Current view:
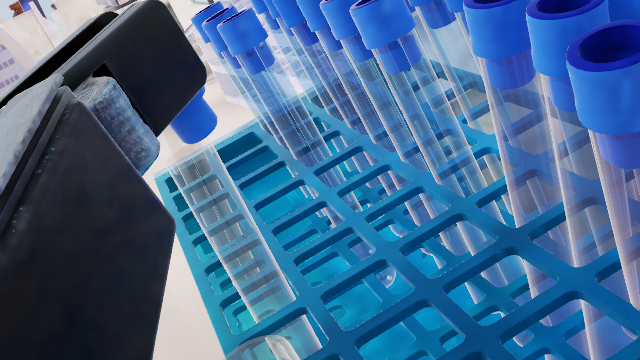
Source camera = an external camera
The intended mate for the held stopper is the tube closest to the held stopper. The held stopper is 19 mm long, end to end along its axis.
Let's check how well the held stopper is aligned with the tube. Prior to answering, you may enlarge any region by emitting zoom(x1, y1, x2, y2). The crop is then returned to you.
zoom(130, 70, 260, 200)
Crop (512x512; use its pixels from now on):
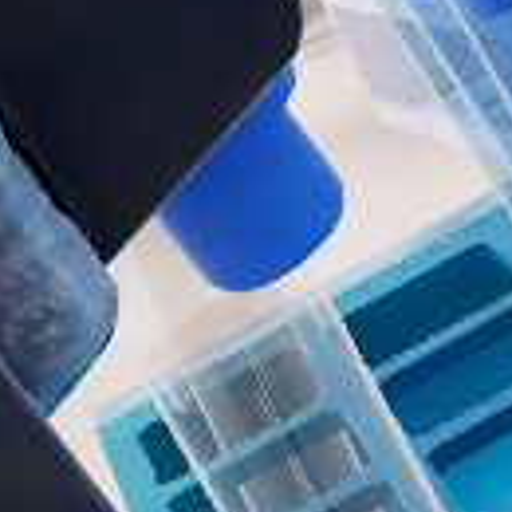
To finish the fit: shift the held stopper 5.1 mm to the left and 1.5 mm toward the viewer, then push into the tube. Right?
No. Swing the held stopper's top 9° to the right and 7° away from the viewer, pivoting on its lower end. Then make that move, and slide it straight in.
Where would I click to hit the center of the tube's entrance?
(226, 323)
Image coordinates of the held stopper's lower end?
(282, 241)
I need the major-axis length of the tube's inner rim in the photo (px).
171 px
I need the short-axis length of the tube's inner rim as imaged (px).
49 px
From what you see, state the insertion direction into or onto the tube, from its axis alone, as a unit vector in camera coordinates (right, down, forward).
[0.41, 0.83, 0.39]
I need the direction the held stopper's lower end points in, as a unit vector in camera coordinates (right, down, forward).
[0.50, 0.70, 0.51]
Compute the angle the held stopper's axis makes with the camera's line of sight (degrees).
67°
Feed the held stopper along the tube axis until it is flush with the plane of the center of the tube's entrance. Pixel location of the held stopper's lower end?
(300, 274)
